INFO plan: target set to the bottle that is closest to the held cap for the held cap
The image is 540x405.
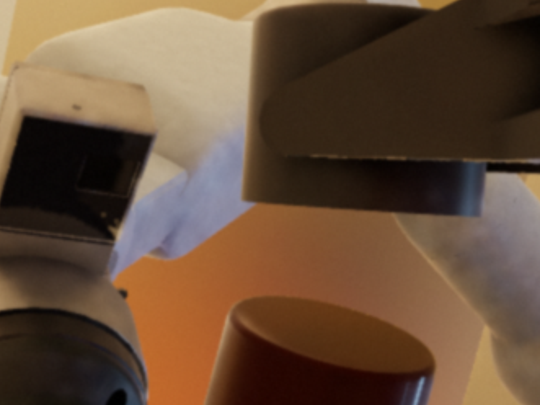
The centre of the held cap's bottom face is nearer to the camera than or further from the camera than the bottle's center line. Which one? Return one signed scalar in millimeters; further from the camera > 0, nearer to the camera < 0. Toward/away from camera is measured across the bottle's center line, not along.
0.1

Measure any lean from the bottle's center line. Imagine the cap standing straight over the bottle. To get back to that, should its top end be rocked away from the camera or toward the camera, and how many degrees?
Toward the camera, 9 degrees.

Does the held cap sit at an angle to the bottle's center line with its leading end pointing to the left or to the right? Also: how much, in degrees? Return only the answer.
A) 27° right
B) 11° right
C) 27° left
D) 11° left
B

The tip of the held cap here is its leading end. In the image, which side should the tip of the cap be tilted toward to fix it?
Left

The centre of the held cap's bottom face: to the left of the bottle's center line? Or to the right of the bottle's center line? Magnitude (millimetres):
0.6 mm left

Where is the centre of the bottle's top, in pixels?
(333, 331)

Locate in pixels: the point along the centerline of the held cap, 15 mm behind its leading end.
(368, 91)

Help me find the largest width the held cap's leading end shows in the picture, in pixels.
242

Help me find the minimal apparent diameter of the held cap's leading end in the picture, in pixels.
4

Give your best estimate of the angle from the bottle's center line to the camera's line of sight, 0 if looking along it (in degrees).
73

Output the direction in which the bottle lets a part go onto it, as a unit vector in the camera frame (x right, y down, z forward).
[-0.24, 0.96, 0.16]

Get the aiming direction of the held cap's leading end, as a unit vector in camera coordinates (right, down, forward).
[-0.07, 1.00, -0.01]

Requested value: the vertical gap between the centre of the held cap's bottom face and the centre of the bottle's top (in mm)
16.6

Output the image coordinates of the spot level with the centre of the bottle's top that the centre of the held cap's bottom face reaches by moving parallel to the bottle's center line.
(329, 330)
